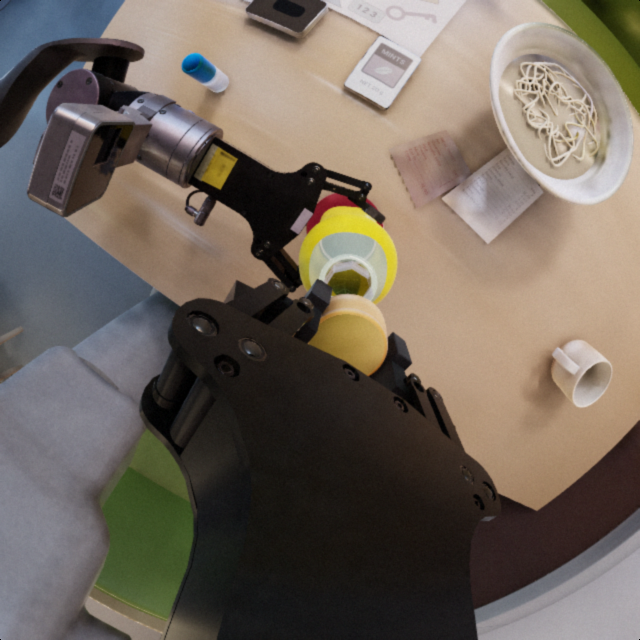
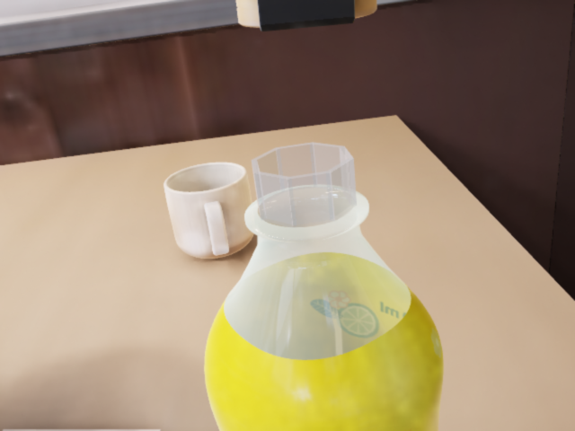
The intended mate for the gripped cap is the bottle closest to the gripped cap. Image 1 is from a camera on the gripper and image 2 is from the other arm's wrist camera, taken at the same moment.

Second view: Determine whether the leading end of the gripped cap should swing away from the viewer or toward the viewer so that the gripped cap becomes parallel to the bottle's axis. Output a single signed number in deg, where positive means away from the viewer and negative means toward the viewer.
0
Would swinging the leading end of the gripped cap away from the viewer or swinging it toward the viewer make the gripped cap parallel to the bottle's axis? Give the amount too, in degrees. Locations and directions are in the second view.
0 degrees
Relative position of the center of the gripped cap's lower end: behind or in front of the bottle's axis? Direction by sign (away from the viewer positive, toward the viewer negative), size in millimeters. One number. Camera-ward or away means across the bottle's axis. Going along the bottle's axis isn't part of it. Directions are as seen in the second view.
3.8
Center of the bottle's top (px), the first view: (347,291)
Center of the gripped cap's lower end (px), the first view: (347,329)
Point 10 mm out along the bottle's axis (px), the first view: (347,297)
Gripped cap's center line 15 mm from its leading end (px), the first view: (346,347)
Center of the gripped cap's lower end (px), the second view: (307,17)
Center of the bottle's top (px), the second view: (301,159)
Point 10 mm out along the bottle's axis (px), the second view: (297,119)
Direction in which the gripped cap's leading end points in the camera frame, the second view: [0.09, 0.90, 0.42]
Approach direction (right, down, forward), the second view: [0.11, 0.90, 0.42]
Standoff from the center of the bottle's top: 32.6 mm
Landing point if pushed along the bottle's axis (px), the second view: (319,152)
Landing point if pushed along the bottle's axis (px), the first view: (347,302)
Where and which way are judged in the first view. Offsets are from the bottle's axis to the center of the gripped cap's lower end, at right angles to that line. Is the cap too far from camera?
Yes
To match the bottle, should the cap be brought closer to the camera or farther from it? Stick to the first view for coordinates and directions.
Closer
